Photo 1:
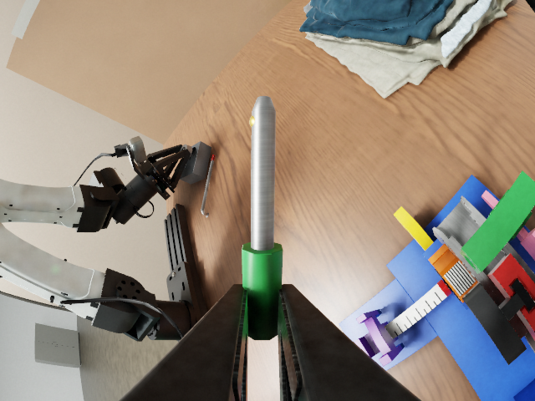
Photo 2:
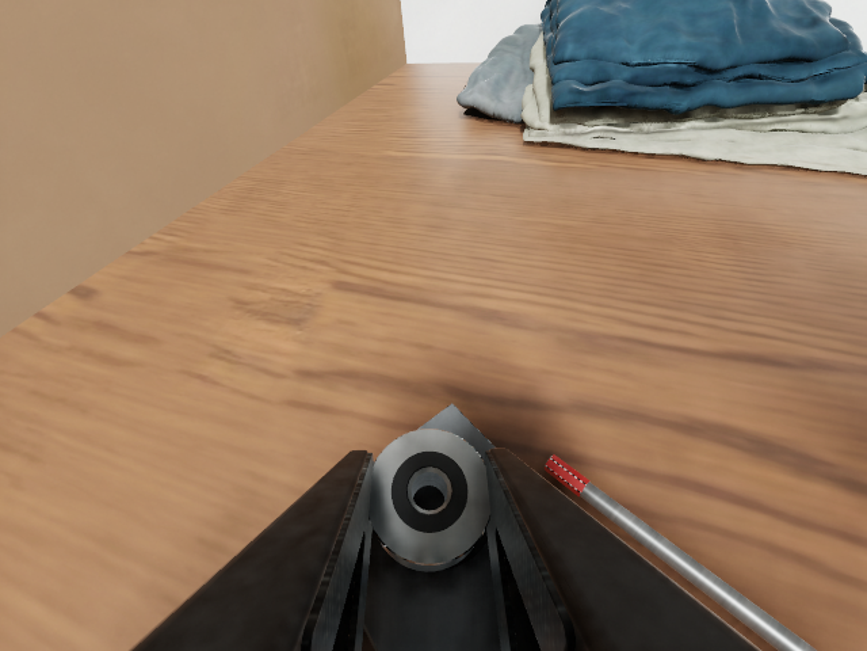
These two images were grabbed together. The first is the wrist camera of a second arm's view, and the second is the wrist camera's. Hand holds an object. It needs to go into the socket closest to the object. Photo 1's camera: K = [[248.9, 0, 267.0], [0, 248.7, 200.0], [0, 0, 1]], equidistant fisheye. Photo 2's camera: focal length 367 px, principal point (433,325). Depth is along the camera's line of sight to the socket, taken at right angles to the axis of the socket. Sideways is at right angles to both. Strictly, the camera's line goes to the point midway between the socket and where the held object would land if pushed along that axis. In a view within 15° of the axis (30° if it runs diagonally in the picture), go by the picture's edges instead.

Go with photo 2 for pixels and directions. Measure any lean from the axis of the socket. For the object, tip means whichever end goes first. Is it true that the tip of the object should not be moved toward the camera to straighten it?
No
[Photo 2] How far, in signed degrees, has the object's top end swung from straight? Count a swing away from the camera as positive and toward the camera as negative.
-6°
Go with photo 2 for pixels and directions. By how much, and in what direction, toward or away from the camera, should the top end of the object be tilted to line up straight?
6° away from the camera
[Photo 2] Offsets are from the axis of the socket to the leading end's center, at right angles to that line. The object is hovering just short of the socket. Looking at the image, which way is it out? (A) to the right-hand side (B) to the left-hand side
B
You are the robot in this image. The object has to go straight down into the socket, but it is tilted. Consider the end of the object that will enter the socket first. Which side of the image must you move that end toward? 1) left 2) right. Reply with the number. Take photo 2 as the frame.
2
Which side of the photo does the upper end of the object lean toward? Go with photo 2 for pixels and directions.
The right.
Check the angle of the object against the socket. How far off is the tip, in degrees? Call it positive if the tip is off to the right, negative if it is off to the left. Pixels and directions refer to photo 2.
-4°
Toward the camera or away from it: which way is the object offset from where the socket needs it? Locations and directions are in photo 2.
Toward
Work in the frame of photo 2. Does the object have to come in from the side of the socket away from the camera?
No
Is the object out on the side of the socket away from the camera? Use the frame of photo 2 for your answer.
No
